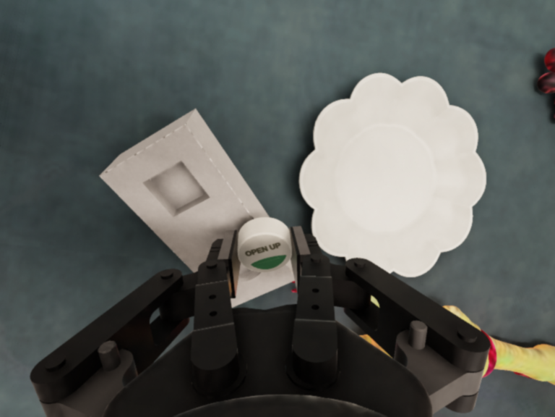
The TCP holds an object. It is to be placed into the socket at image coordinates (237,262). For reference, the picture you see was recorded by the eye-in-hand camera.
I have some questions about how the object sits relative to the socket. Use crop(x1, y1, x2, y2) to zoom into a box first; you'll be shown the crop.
crop(200, 130, 400, 330)
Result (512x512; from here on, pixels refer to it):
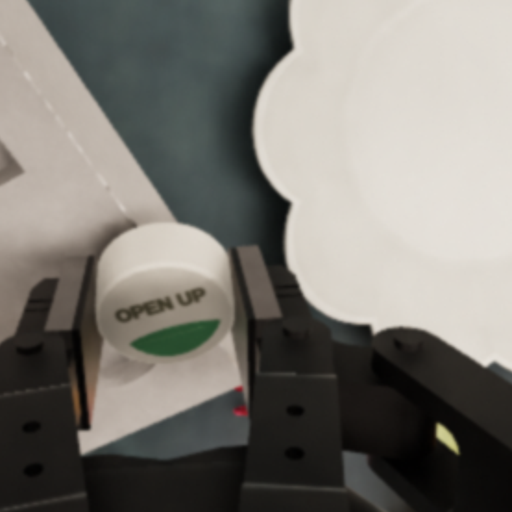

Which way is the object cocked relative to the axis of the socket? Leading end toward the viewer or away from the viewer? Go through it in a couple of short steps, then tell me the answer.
If it were straight, the object would be seen about 38° from end-on
It's seen about 42° from end-on
Its tail end leans 42 - 38 = 4° away from the viewer, so its leading end points toward the viewer
Final answer: Toward

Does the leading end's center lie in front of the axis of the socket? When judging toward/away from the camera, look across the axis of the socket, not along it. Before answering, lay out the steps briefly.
Leading end at (164, 275), socket at (95, 337)
Gap along the axis ≈ 7.8 mm
Pushed straight in, it lands at (163, 255)
Its miss has a component of 82.6 px toward the viewer
Scale that way ≈ 3.13 px/mm
Offset = 82.6 / 3.13 = 26.4 mm
Final answer: Yes

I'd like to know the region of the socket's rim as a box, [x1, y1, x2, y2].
[22, 281, 166, 389]

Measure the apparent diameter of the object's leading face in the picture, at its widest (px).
135

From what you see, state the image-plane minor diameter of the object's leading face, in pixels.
101

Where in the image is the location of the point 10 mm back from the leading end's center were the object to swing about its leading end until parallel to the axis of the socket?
(165, 303)

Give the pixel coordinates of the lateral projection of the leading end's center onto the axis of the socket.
(93, 359)
